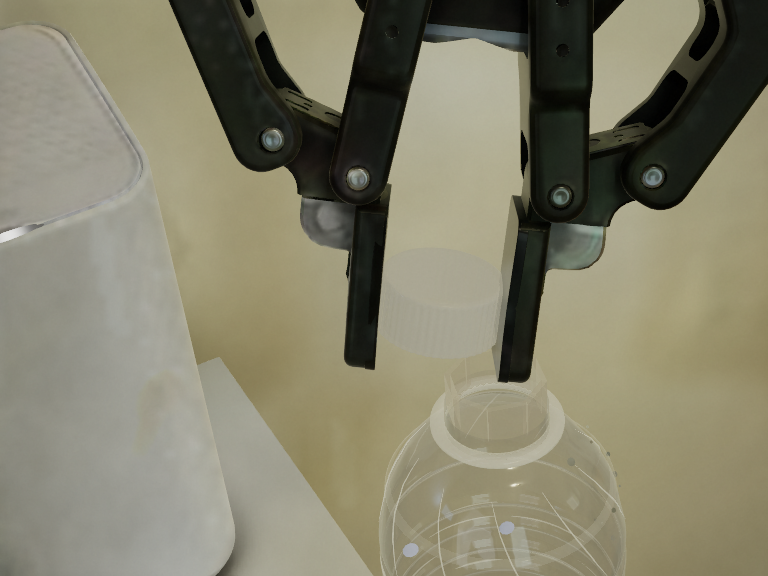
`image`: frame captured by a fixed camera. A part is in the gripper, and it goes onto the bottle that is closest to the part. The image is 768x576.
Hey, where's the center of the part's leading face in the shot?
(437, 325)
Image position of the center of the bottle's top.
(495, 377)
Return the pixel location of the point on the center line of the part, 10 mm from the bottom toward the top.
(442, 287)
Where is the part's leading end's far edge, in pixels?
(435, 294)
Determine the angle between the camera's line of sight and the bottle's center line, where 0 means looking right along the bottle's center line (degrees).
50
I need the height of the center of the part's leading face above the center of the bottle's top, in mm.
11.4
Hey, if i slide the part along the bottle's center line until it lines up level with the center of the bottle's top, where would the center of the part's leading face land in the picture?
(439, 363)
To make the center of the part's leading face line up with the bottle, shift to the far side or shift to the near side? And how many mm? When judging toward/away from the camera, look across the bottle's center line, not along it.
6.2 mm to the near side
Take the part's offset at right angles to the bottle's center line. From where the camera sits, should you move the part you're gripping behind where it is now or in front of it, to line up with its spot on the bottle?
In front
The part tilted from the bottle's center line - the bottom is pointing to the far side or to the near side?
near side
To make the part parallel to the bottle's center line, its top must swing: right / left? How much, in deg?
10° left
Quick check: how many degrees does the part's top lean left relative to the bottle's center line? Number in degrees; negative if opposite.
-10
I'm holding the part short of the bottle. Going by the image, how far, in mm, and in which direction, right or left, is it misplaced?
12.7 mm, left
